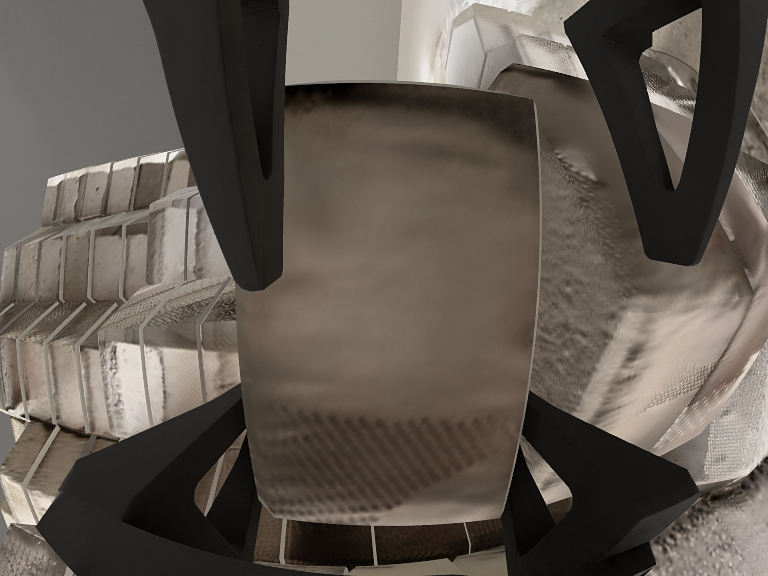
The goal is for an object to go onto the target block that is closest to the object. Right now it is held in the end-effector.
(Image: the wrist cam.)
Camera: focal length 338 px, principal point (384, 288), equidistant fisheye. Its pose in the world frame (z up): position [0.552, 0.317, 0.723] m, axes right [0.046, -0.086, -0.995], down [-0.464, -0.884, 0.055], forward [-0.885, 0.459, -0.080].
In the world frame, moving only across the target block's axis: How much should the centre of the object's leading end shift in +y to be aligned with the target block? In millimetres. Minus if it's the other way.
-0.7
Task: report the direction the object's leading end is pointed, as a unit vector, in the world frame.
[0.02, -0.10, -0.99]
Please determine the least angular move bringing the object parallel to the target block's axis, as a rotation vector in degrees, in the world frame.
[6, 1, 0]
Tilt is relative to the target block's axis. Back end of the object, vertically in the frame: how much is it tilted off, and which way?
4°, up
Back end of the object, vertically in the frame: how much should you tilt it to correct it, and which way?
4°, down
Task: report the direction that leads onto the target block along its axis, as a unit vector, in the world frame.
[0.00, 0.00, -1.00]
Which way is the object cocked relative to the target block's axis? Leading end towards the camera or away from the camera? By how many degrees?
towards, 4 deg
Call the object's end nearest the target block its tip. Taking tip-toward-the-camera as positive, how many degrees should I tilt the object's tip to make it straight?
-4 degrees
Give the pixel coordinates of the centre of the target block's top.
(476, 291)
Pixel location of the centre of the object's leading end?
(453, 290)
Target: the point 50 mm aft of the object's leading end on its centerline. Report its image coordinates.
(355, 288)
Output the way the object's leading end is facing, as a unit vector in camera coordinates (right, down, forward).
[1.00, 0.02, 0.01]
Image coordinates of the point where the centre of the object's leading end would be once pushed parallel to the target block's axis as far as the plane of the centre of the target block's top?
(476, 288)
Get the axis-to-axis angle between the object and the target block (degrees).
6 deg
